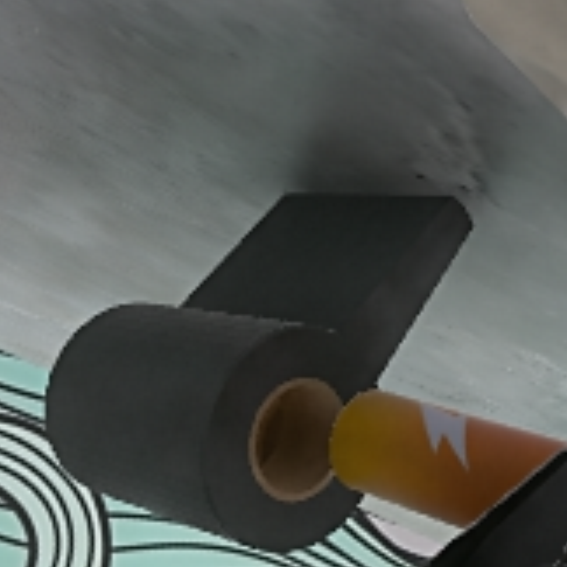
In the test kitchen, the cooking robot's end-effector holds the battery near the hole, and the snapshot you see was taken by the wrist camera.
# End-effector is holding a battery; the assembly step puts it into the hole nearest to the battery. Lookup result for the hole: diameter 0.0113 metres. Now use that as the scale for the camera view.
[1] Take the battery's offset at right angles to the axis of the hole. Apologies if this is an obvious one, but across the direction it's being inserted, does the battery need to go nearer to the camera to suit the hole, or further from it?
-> nearer

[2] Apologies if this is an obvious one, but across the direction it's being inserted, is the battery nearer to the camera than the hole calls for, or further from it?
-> further

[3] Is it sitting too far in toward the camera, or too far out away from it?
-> Too far out away from it

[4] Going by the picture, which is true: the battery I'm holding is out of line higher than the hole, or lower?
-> higher

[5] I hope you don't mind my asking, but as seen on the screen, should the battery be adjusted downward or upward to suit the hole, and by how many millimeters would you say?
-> Downward, 2 mm

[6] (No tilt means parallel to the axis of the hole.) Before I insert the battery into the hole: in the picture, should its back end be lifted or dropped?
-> Lifted

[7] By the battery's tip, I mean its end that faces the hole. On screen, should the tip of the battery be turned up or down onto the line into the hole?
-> down

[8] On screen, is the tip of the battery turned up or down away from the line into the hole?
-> up
